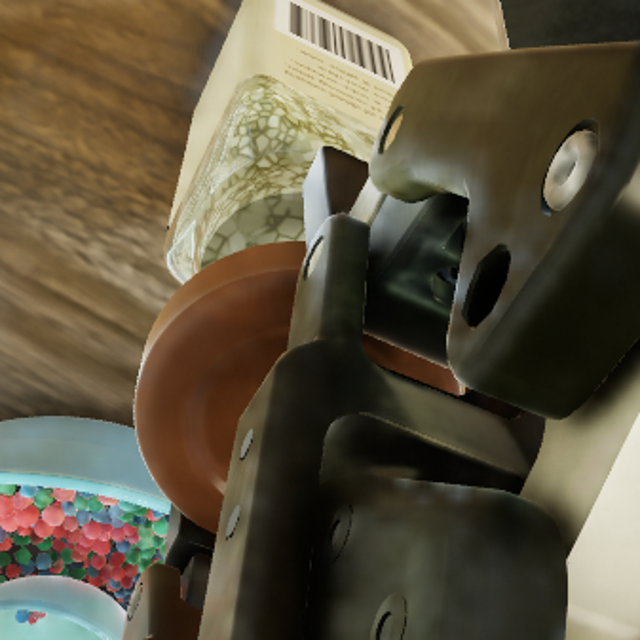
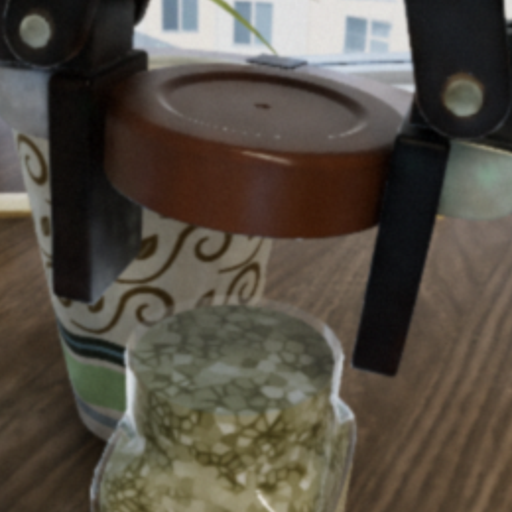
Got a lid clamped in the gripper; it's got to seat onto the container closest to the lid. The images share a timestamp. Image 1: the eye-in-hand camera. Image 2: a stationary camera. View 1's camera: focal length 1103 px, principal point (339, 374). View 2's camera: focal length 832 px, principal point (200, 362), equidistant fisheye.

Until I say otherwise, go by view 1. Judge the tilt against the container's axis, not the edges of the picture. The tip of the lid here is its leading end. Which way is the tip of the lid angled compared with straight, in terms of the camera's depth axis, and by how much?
Away from the camera, 5°
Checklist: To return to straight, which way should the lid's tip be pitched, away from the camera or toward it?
The tip should be pitched 5° toward the camera.
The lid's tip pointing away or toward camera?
away
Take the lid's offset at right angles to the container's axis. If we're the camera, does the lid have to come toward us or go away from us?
away from us
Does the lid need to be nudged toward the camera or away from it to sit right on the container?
Away from it
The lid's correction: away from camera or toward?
Away from the camera.
